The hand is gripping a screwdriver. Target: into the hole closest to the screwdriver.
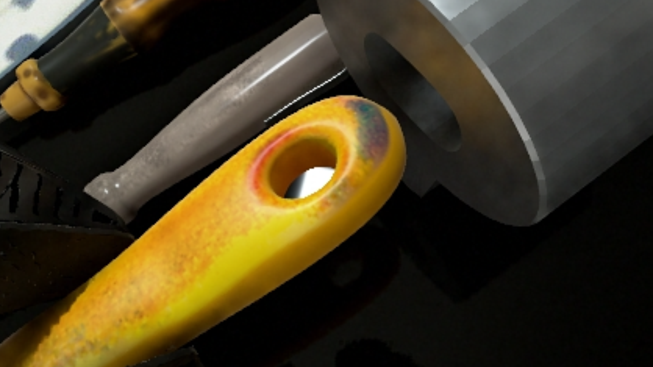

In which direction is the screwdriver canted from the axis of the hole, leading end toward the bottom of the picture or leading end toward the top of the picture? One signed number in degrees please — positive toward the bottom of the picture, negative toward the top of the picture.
-0.6
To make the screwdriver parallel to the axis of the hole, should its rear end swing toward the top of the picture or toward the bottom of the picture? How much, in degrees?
Up, 0.6°
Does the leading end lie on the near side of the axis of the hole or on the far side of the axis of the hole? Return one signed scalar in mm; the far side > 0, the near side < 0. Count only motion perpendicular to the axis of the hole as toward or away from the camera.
3.3
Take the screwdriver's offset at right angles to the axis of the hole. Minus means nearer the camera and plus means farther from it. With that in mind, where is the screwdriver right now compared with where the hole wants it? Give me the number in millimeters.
+3.3 mm
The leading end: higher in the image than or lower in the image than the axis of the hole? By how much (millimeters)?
Lower, 1.7 mm
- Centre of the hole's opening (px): x=409, y=92
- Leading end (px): x=394, y=117
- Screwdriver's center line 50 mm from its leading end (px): x=114, y=324
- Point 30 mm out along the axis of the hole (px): x=239, y=214
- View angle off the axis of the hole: 72.1°
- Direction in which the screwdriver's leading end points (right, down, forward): [0.81, -0.58, 0.10]
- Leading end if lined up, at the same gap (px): x=392, y=104
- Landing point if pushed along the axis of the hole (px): x=411, y=105
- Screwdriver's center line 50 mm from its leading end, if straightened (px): x=114, y=320
